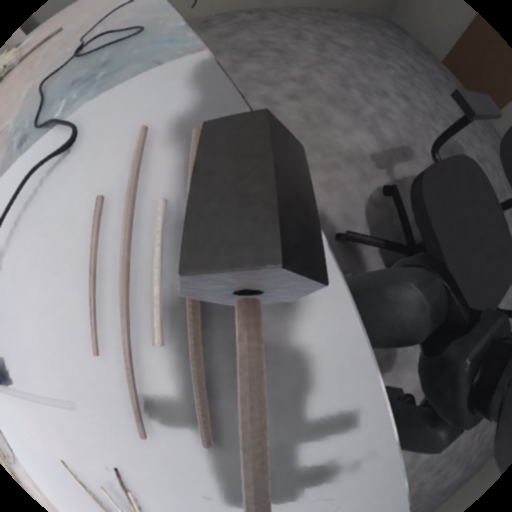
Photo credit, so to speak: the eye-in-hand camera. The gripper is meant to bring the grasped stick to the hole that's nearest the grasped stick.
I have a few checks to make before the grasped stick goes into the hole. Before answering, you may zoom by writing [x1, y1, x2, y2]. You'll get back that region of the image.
[200, 260, 330, 390]
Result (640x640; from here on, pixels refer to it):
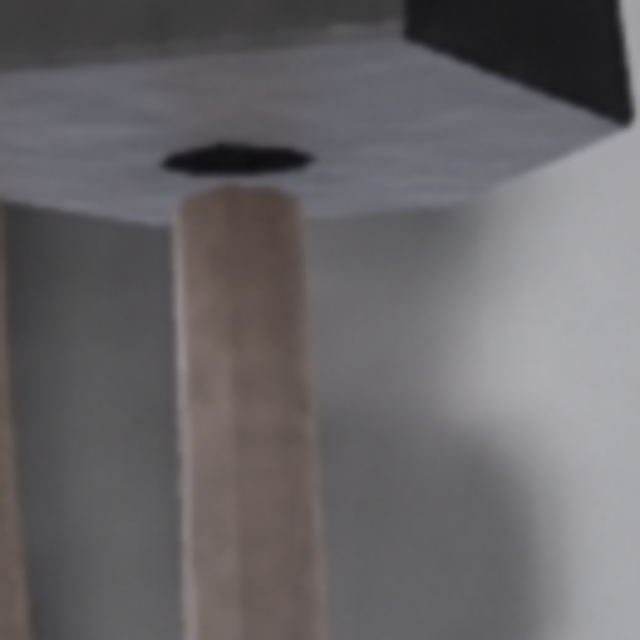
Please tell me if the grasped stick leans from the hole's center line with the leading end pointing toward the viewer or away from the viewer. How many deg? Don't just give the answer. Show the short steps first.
If it were straight, the grasped stick would be seen about 79° from end-on
It's seen about 72° from end-on
Its rear end leans 79 - 72 = 7° toward the viewer, so its leading end points away from the viewer
Answer: away, 7°
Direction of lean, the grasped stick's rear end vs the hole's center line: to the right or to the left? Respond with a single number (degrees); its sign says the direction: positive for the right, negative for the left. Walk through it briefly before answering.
Leading end at (235, 203)
10 mm back along its center line: (241, 380)
If it were straight, that would be at (238, 382)
The difference has a component of 2.6 px to the right
At about 18.78 px/mm, that's 2.6 / 18.78 = 0.1 mm
Its rear end leans asin(0.1 / 10) = 1° that way, so its leading end points to the left
Answer: 1
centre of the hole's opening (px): (238, 161)
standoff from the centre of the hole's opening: 2.2 mm
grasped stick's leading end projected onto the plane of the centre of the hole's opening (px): (234, 164)
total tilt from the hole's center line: 7°
